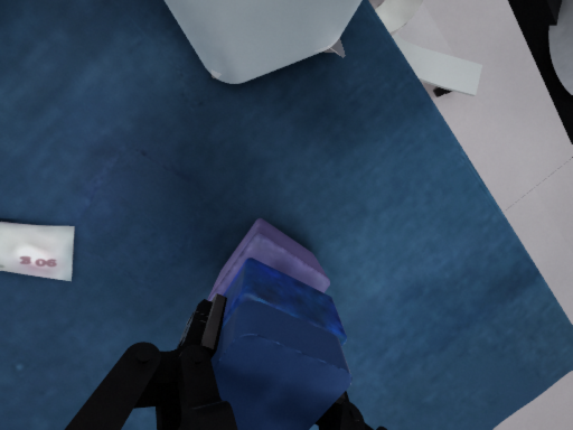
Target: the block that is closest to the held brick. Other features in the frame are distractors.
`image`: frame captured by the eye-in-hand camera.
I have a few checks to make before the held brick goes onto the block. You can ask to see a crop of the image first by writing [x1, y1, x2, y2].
[170, 170, 400, 400]
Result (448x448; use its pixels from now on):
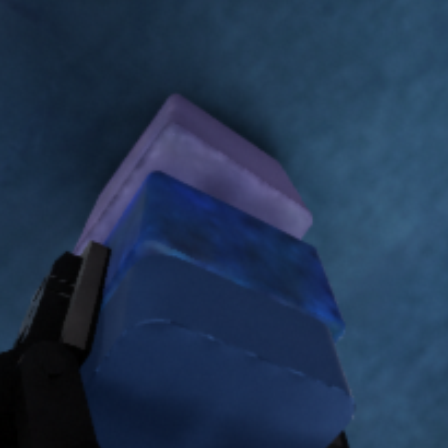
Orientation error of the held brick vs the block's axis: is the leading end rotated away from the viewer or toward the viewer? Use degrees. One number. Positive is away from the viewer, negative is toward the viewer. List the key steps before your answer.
If it were straight, the held brick would be seen about 31° from end-on
It's seen about 42° from end-on
Its rear end leans 42 - 31 = 11° away from the viewer, so its leading end points toward the viewer
So: -11
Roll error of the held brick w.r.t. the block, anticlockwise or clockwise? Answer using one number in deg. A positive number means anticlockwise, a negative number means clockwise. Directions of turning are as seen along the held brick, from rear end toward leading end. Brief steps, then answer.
Across its leading end, its midline runs from [103, 243] to [268, 315]
Matched to the block, that would run from [106, 237] to [264, 319]
So it's rolled about 4° anticlockwise
So: 4
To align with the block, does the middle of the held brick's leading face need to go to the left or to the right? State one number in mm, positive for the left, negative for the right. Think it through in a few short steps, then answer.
Leading end at [189, 281], block at [192, 245]
Gap along the axis ≈ 24.2 mm
Pushed straight on, it lands at [189, 246]
Its miss has a component of 3.3 px to the left
Scale that way ≈ 2.63 px/mm
Offset = 3.3 / 2.63 = 1.3 mm
So: -1.3
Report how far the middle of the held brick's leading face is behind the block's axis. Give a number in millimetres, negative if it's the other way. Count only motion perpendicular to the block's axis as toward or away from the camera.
0.2
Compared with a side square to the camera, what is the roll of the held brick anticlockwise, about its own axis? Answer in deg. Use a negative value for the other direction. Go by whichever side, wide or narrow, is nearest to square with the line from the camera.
-31
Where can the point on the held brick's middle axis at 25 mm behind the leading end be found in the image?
[190, 344]
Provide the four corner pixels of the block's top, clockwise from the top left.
[169, 124], [315, 221], [213, 356], [66, 270]
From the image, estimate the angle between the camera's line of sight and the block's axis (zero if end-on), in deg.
27
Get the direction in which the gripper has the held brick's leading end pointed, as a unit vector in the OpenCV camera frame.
[-0.08, -0.35, 0.94]
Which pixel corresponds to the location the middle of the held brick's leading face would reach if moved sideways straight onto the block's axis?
[193, 280]
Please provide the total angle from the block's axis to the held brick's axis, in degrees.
11
